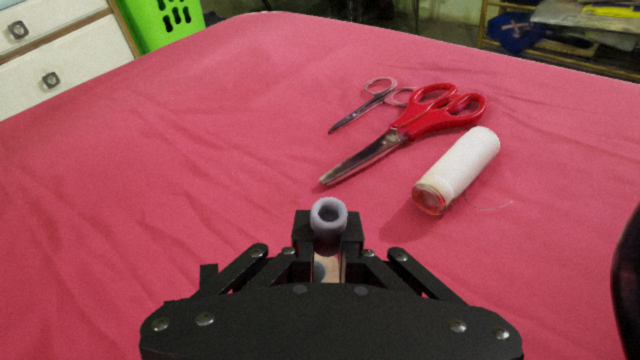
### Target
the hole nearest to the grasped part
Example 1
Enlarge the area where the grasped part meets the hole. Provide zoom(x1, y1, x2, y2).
zoom(220, 110, 410, 300)
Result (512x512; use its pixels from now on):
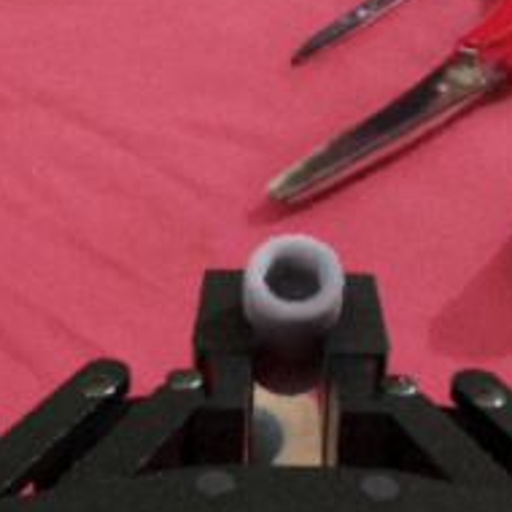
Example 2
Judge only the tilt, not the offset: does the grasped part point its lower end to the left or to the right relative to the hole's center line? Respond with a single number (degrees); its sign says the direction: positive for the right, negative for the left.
-5
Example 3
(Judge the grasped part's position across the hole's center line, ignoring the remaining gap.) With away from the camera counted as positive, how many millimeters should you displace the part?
2.1 mm
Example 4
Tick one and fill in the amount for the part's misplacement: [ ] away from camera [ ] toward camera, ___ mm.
Toward camera, 2.1 mm
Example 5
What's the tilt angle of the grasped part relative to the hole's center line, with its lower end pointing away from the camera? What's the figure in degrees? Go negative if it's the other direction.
20
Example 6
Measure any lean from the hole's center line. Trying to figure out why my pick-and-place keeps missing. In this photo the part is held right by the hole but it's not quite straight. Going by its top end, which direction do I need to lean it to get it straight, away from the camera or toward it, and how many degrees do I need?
Away from the camera, 20°
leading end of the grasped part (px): (287, 357)
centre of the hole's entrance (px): (239, 440)
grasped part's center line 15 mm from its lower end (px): (291, 310)
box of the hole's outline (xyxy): [196, 406, 283, 477]
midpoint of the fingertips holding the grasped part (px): (288, 325)
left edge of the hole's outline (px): (196, 450)
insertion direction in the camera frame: [0.14, 0.76, 0.63]
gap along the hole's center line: 18.0 mm
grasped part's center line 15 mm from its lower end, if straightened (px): (273, 280)
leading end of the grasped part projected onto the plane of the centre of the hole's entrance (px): (302, 437)
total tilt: 21°
